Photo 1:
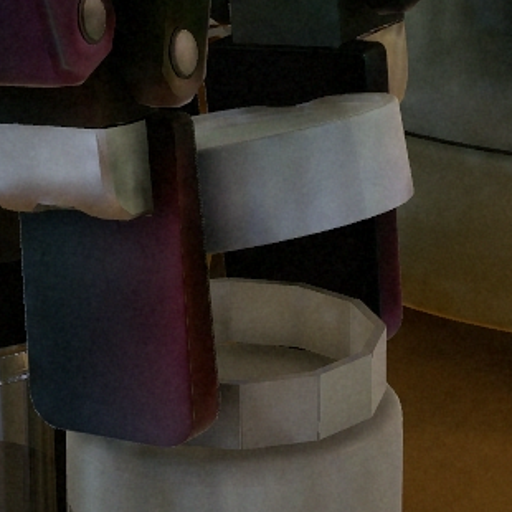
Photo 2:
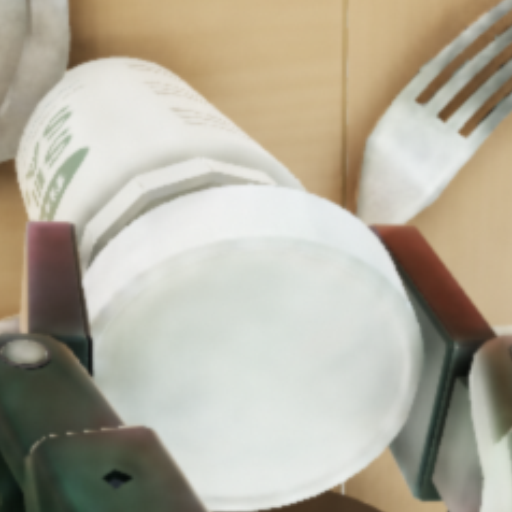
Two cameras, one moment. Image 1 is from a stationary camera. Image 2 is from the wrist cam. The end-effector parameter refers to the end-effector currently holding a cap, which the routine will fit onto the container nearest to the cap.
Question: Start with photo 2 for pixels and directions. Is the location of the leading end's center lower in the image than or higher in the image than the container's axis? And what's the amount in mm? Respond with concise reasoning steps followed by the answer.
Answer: Leading end at (234, 328), container at (208, 300)
Gap along the axis ≈ 13.1 mm
Pushed straight on, it lands at (210, 294)
Its miss has a component of 5.7 px toward the top of the picture
Scale that way ≈ 6.93 px/mm
Offset = 5.7 / 6.93 = 0.8 mm
Final answer: 0.8 mm higher

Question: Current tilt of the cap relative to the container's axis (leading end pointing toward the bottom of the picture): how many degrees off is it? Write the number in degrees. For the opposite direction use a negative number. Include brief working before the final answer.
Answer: Leading end at (234, 328)
10 mm back along its center line: (245, 376)
If it were straight, that would be at (255, 358)
The difference has a component of 19.3 px toward the bottom of the picture
At about 7.76 px/mm, that's 19.3 / 7.76 = 2.5 mm
Its back end leans asin(2.5 / 10) = 14° that way, so its leading end points toward the top of the picture
Final answer: -14

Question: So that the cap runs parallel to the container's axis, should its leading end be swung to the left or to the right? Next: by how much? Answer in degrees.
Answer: 5° left

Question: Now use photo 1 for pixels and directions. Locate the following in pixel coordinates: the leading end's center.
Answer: (239, 225)

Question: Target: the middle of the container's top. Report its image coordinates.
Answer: (234, 329)

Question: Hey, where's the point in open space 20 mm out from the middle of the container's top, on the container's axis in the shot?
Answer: (233, 168)

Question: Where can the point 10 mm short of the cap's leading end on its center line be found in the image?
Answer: (224, 142)

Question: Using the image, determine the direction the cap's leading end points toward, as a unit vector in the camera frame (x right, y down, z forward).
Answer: [0.18, 0.98, 0.13]

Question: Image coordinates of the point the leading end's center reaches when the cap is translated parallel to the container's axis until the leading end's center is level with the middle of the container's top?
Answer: (240, 330)

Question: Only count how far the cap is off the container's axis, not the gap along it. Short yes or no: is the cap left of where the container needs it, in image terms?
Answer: No

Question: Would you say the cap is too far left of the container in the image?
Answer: No
